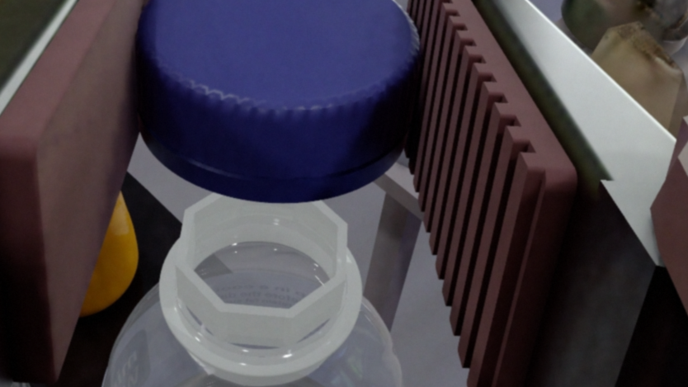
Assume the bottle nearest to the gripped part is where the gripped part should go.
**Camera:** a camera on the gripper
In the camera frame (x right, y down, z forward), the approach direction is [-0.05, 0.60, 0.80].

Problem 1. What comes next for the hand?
Swing the gripped part's upper end 9 deg toward the camera, pivoting on its bottom. Move the gripped part 3 mm away from the camera. Then guide it straight on.
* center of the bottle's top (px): (263, 243)
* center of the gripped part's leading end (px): (273, 113)
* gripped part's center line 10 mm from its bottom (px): (278, 38)
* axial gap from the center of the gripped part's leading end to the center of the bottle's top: 30 mm
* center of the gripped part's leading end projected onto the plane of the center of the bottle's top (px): (264, 262)
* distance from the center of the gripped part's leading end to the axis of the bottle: 3 mm
